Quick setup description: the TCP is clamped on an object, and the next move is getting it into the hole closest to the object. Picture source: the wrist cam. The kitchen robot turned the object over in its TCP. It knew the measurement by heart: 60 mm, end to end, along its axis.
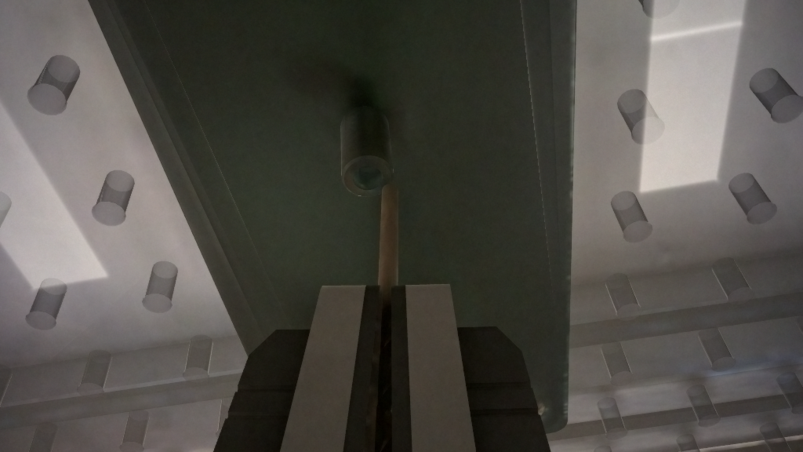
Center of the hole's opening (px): (367, 178)
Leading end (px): (390, 190)
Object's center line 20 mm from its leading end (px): (388, 271)
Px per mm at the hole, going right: 6.6
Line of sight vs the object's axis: 32°
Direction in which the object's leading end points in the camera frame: [0.00, -0.57, 0.82]
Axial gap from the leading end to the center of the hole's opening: 2 mm
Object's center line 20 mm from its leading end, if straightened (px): (399, 285)
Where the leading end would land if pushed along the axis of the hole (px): (389, 181)
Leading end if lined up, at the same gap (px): (368, 186)
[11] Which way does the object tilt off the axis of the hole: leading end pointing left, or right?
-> Right
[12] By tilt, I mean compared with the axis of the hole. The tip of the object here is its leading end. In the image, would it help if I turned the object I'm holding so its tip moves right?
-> No
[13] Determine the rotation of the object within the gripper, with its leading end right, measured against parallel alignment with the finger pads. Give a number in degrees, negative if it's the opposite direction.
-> 0
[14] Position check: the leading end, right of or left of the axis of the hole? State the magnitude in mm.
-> Right, 3 mm
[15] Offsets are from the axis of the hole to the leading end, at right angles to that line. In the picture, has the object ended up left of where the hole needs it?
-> No
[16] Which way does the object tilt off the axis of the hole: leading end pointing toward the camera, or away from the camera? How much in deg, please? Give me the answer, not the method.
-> Away, 7°
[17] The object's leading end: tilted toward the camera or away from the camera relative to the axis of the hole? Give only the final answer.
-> Away
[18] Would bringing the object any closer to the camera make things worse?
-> No
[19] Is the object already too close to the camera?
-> No
